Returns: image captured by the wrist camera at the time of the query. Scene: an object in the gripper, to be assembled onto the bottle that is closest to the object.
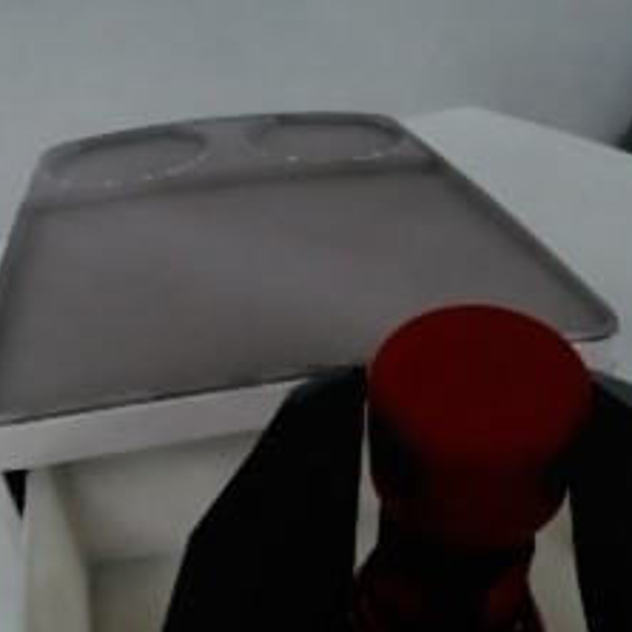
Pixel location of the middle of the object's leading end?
(470, 465)

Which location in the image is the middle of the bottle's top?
(457, 518)

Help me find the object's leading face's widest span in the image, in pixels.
200 px

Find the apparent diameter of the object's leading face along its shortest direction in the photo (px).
158 px

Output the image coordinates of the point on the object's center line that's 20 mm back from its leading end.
(482, 371)

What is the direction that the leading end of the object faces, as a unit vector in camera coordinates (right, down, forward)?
[-0.01, 0.65, 0.76]

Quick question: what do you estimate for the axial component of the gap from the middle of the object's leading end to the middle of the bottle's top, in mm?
6 mm

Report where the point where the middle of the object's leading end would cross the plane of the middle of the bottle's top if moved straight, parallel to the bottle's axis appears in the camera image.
(465, 491)

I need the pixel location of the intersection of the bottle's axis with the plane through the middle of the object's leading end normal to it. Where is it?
(461, 491)

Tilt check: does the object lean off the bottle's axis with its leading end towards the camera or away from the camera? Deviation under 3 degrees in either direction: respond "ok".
Away

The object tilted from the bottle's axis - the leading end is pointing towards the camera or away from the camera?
Away

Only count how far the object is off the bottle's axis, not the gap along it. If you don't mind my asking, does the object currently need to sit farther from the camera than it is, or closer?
closer

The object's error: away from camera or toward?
Away from the camera.

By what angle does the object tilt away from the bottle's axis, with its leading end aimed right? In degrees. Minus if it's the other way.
+1
